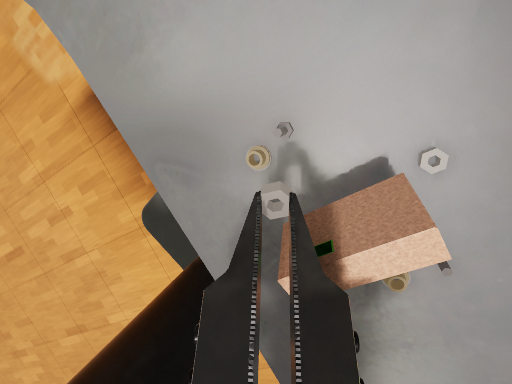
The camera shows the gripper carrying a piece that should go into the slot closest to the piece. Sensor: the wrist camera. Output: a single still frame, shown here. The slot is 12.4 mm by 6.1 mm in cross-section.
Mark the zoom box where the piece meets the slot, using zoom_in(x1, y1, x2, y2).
zoom_in(210, 150, 360, 300)
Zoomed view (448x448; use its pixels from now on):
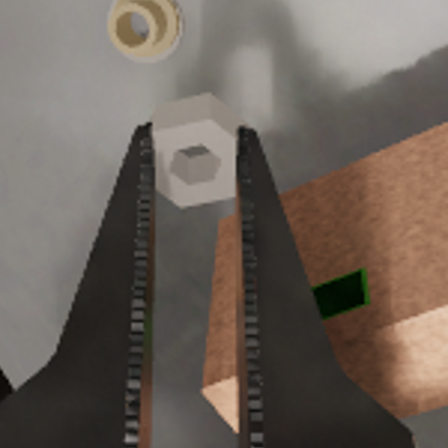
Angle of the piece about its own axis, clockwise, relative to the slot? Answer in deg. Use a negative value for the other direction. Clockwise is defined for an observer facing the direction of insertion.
-1
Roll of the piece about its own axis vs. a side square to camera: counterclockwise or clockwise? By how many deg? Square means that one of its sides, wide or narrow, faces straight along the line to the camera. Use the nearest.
29° clockwise
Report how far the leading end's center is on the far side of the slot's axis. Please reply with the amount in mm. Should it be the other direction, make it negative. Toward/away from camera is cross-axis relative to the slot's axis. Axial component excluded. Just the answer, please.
-3
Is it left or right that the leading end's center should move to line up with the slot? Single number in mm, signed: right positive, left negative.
0
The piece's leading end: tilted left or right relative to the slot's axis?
right
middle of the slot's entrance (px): (319, 302)
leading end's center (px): (235, 182)
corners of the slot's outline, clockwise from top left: (277, 301), (361, 270), (365, 303), (276, 334)
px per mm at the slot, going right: 7.7
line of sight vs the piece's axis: 61°
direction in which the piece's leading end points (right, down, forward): [0.74, 0.57, 0.36]
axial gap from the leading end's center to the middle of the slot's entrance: 23 mm
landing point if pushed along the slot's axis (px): (331, 314)
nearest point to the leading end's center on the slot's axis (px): (225, 173)
